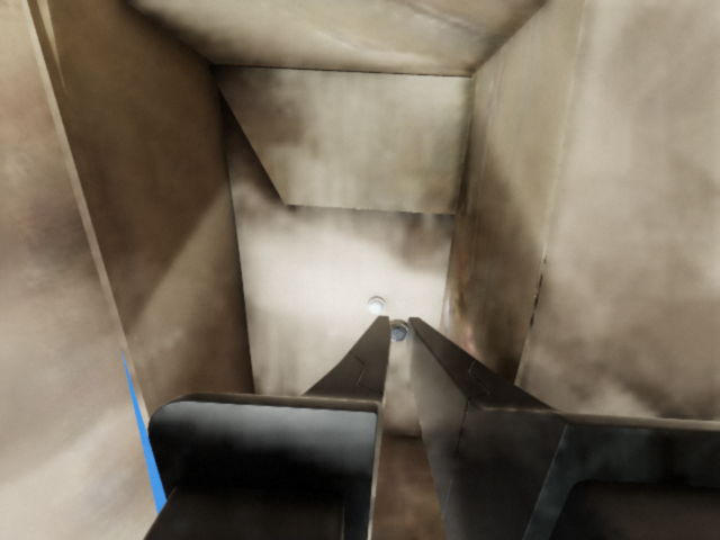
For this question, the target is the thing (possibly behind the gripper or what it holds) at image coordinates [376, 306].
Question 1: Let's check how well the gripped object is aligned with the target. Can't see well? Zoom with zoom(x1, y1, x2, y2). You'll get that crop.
zoom(310, 250, 430, 370)
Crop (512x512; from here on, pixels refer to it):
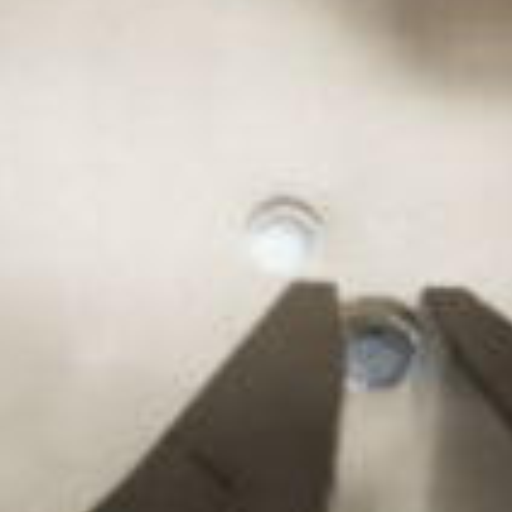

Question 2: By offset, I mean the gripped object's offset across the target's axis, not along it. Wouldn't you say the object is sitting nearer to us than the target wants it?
Yes

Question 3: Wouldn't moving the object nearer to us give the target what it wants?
No

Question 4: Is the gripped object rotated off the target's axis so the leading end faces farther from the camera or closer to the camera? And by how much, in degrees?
Hard to tell from this view: somewhere between 24° closer and 9° farther. I'd look again from closer, or from another side.

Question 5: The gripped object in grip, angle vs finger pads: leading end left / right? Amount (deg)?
Unclear from this view: somewhere between 7° left and 21° right. A closer look or another angle would help.

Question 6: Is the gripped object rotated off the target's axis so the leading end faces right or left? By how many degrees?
Hard to tell from this view: probably between 18° left and 14° right. A closer look or another angle would help.

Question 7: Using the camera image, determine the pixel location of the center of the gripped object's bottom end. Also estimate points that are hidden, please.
(372, 332)

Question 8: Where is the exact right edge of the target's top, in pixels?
(322, 238)

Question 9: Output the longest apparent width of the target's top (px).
76 px

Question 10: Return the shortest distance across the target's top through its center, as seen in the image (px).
67 px

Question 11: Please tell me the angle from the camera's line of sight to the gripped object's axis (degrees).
36°

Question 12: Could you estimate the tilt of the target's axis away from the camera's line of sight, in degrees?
27°

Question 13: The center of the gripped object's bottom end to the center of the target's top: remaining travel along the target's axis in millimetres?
28 mm

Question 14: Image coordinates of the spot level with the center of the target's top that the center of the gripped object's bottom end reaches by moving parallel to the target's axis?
(344, 201)
